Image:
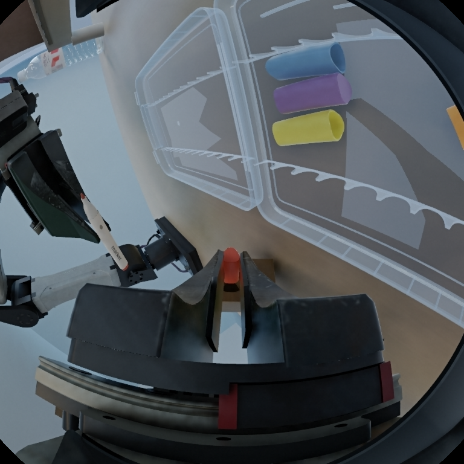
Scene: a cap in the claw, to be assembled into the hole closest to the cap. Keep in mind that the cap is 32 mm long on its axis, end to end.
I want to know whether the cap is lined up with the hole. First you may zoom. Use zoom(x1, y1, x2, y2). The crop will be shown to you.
zoom(170, 230, 270, 330)
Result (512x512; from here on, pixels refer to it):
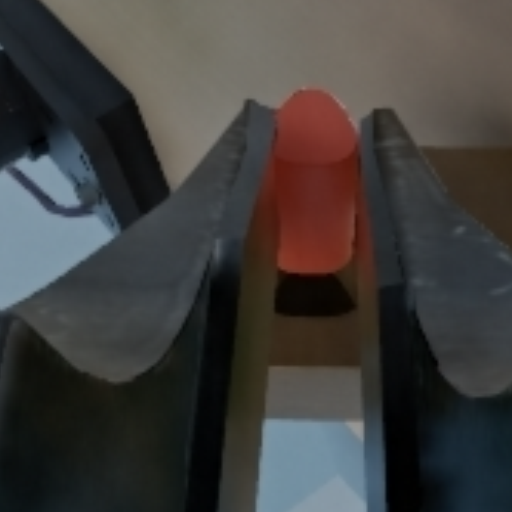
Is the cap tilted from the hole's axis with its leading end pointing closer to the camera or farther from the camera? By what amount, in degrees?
0 degrees
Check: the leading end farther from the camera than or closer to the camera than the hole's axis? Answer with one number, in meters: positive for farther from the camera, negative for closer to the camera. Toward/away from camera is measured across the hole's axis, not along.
0.0021
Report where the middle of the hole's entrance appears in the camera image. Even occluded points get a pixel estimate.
(310, 270)
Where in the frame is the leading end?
(310, 240)
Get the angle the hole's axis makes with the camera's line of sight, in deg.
25
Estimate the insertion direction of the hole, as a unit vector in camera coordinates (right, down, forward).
[0.00, 0.62, 0.78]
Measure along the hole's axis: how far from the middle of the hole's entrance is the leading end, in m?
0.0061 m
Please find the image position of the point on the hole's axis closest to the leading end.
(310, 253)
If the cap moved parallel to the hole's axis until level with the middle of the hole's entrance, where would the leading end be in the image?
(310, 258)
